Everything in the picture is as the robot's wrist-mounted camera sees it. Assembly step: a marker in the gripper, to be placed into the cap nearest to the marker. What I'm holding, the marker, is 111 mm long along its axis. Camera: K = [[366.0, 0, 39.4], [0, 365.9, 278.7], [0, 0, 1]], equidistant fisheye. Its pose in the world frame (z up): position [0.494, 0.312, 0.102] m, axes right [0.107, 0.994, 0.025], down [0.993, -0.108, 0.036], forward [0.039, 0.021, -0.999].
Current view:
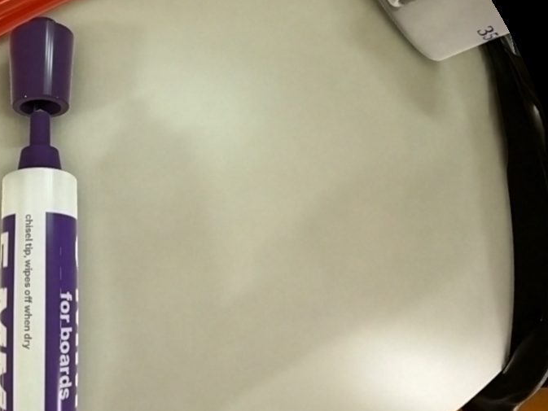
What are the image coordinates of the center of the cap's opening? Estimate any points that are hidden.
(40, 108)
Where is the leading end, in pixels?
(40, 109)
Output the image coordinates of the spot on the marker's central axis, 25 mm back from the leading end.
(39, 204)
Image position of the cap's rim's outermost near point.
(40, 99)
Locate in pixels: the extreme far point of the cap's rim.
(40, 116)
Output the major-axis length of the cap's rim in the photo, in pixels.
42
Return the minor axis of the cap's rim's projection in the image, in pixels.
17
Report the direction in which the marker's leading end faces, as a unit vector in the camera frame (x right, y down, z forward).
[0.01, -1.00, 0.07]
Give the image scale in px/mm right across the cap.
3.7
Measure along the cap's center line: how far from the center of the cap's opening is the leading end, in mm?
3.8 mm
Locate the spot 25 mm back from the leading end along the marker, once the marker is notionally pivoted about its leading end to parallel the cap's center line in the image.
(38, 207)
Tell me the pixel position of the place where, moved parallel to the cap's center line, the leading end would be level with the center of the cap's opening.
(40, 95)
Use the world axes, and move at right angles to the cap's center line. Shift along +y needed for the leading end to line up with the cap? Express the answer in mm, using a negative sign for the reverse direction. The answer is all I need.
+0.2
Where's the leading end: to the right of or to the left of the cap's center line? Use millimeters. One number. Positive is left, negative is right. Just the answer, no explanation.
+0.1
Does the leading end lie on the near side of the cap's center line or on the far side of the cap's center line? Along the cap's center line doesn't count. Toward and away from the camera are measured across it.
Near side
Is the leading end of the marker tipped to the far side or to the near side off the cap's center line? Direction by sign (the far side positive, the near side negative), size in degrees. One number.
+7
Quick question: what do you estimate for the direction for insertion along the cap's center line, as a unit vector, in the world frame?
[-0.99, 0.12, 0.01]
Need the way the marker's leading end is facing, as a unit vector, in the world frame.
[-0.99, 0.12, -0.11]
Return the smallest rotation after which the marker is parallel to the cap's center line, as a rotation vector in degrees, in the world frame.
[1, 6, 0]
